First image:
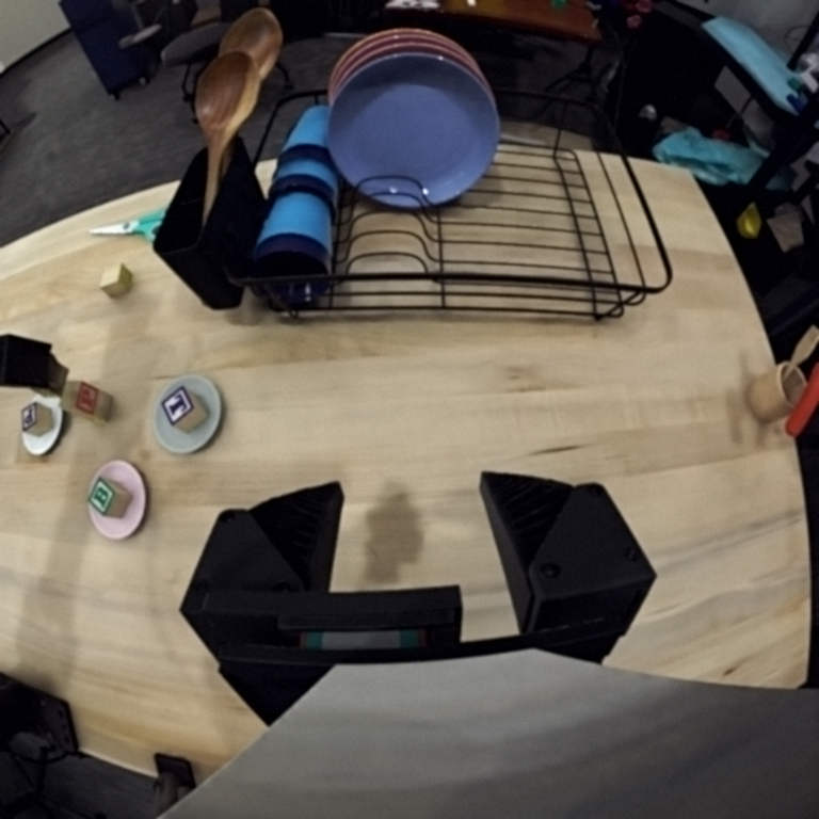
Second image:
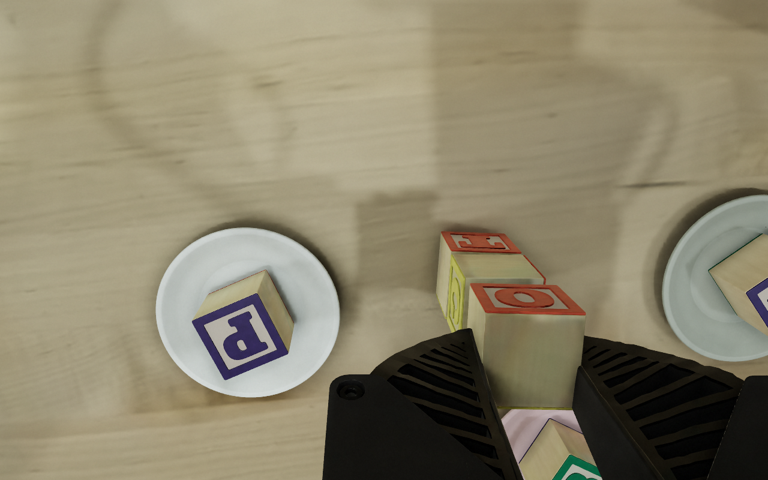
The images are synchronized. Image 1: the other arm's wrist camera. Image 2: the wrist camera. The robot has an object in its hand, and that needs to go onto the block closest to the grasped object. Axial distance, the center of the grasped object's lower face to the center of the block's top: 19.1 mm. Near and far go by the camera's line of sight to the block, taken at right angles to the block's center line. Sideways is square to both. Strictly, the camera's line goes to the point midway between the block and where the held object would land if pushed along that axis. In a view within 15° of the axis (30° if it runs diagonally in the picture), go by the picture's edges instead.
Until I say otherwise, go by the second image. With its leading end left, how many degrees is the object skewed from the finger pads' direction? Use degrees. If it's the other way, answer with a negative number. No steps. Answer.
0
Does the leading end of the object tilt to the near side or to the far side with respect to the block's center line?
far side
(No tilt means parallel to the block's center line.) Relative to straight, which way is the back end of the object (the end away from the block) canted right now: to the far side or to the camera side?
Camera side
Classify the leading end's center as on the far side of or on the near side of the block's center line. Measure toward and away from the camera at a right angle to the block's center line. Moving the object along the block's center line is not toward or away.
near side
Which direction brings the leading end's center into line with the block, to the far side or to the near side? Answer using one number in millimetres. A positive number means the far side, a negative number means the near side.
+4.4
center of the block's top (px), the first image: [69, 393]
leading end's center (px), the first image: [57, 383]
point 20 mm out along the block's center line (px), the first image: [57, 387]
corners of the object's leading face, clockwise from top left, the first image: [53, 370], [70, 369], [61, 398], [45, 398]
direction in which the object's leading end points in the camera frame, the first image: [0.04, 0.35, 0.94]
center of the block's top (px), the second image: [502, 315]
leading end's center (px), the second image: [510, 327]
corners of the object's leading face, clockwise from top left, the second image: [469, 282], [557, 284], [549, 370], [464, 368]
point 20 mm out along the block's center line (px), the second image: [516, 338]
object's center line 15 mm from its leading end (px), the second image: [520, 343]
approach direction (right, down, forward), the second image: [-0.06, -0.27, 0.96]
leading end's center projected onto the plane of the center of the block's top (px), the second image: [497, 305]
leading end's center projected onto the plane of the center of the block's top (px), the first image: [69, 390]
